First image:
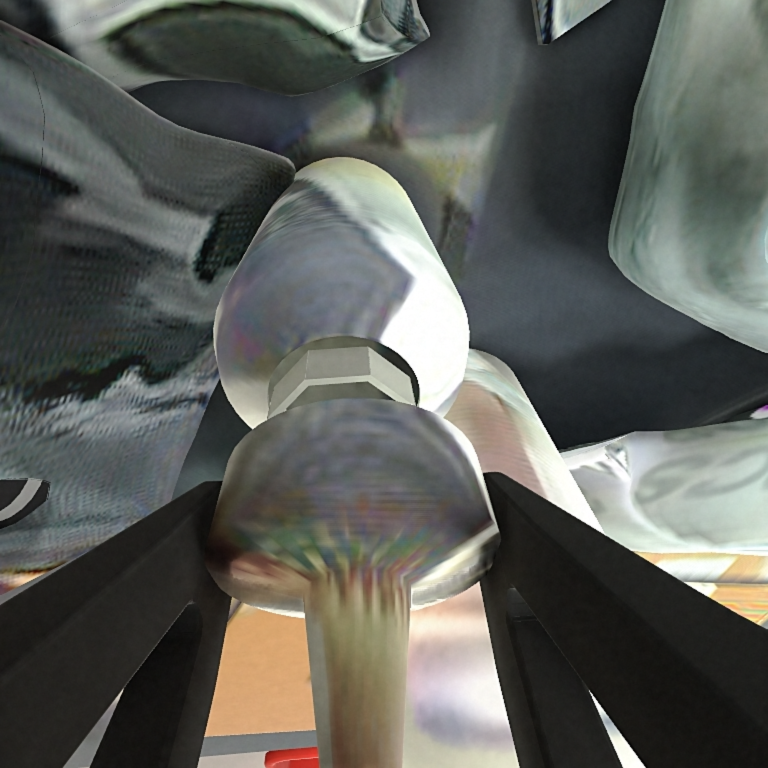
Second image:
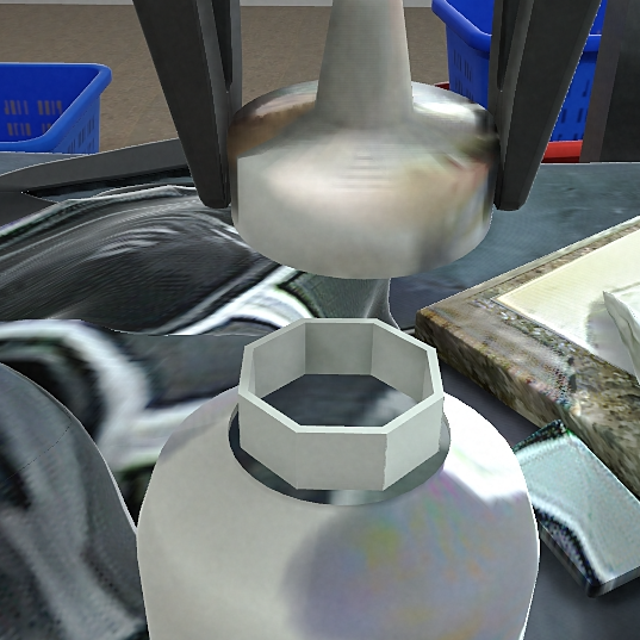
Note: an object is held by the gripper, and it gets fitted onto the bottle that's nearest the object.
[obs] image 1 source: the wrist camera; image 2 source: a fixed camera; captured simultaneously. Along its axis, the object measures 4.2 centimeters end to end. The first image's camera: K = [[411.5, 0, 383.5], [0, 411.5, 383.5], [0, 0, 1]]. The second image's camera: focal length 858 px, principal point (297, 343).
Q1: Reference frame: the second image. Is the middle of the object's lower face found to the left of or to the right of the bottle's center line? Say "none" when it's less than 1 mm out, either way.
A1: right
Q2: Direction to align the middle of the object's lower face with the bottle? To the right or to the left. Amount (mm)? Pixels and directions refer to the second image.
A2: left, 2.4 mm
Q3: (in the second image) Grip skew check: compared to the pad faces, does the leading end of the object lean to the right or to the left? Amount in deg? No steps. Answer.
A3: left, 1°
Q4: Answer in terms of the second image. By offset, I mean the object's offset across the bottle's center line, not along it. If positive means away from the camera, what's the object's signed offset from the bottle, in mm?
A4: +9.9 mm
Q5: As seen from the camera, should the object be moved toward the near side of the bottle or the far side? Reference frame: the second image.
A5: near
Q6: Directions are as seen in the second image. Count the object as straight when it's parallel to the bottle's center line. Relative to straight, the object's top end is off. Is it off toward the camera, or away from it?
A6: toward
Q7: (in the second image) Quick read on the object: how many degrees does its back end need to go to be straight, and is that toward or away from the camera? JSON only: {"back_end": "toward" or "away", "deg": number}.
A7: {"back_end": "away", "deg": 5}
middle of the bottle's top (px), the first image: (344, 435)
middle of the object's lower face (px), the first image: (355, 482)
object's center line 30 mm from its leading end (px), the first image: (360, 742)
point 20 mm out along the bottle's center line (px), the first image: (343, 518)
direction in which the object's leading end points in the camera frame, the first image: [-0.07, -0.67, 0.74]
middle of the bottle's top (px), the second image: (339, 369)
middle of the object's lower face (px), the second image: (360, 211)
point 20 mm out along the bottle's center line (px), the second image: (342, 248)
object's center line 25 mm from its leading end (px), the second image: (366, 38)
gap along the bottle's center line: 20.9 mm
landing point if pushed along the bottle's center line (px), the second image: (356, 334)
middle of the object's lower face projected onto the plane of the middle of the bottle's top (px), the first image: (353, 396)
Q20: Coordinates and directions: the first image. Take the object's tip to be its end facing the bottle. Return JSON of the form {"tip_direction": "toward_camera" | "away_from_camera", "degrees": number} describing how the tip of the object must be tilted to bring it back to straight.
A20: {"tip_direction": "away_from_camera", "degrees": 5}
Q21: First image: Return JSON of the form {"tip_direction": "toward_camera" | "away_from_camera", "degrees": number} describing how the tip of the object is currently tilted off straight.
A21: {"tip_direction": "toward_camera", "degrees": 5}
